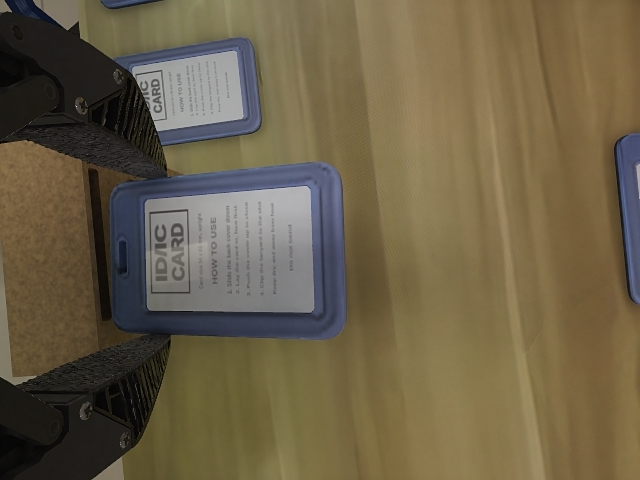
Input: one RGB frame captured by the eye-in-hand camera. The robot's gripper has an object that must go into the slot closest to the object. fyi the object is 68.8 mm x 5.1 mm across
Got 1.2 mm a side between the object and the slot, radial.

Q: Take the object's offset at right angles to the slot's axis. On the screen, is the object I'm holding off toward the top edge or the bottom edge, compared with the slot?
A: bottom

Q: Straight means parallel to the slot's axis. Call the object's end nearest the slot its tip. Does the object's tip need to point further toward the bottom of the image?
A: Yes

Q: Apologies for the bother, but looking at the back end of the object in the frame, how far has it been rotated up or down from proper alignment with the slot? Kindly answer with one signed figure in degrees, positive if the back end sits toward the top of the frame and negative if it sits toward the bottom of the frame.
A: -3°

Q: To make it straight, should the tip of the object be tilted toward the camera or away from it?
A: The tip should be tilted 12° toward the camera.

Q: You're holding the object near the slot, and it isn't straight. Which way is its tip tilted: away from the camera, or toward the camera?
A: away

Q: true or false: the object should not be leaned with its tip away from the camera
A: true
